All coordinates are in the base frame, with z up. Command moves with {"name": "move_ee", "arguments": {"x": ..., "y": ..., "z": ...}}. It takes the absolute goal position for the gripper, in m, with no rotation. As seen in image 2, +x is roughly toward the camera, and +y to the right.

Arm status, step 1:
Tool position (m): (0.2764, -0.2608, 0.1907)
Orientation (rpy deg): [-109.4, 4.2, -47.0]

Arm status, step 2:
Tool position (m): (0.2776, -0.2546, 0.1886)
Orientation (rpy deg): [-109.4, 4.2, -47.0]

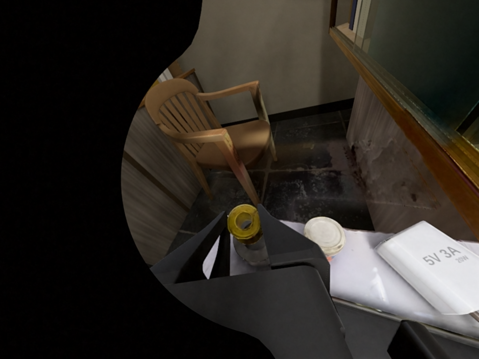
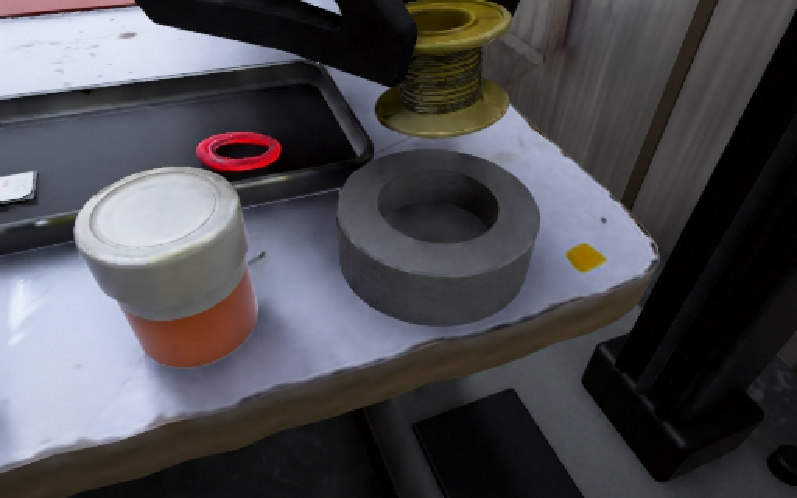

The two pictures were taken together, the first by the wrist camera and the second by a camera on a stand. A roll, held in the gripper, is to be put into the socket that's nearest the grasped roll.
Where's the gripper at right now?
(0.2776, -0.2546, 0.1886)

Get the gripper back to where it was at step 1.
{"name": "move_ee", "arguments": {"x": 0.2764, "y": -0.2608, "z": 0.1907}}

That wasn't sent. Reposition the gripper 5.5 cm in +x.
{"name": "move_ee", "arguments": {"x": 0.3326, "y": -0.2546, "z": 0.1886}}
